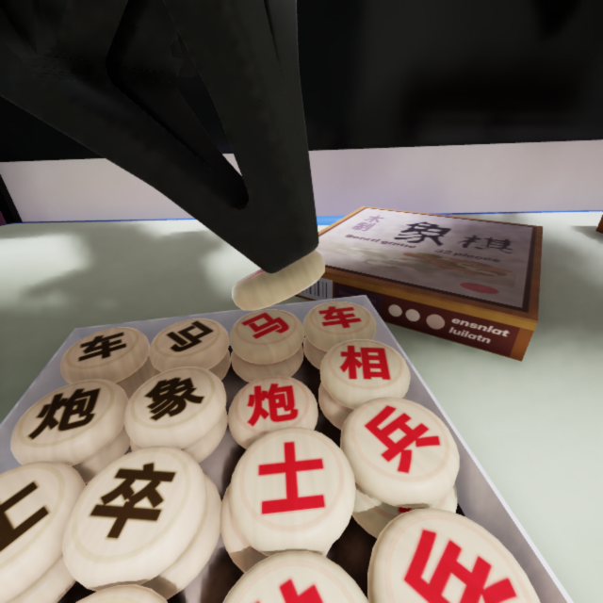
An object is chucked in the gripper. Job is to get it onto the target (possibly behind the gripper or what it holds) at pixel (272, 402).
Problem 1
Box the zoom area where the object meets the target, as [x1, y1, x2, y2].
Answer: [80, 190, 390, 500]
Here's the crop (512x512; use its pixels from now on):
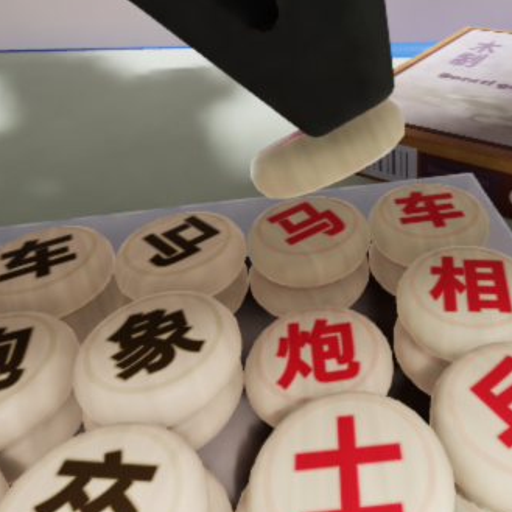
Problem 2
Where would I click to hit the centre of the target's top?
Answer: (317, 350)
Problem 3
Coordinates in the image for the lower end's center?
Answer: (338, 168)
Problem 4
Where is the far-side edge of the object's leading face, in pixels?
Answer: (342, 155)
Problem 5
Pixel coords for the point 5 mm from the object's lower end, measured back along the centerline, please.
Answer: (325, 141)
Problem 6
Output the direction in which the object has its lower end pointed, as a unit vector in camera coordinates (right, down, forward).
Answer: [0.41, 0.89, 0.20]
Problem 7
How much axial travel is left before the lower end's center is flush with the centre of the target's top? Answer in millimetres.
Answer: 31 mm
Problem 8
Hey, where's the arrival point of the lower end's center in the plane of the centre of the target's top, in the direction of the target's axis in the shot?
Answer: (348, 306)
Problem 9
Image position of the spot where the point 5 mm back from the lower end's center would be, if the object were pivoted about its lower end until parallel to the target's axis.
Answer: (336, 141)
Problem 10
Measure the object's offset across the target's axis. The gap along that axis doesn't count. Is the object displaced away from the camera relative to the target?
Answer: Yes
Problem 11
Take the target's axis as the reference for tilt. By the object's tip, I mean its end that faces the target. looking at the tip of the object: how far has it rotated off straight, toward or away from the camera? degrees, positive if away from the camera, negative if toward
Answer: -20°
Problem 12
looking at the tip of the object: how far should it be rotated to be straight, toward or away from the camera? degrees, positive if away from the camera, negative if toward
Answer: +20°
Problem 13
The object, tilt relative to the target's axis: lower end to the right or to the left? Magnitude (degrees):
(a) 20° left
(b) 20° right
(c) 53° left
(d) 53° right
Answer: b
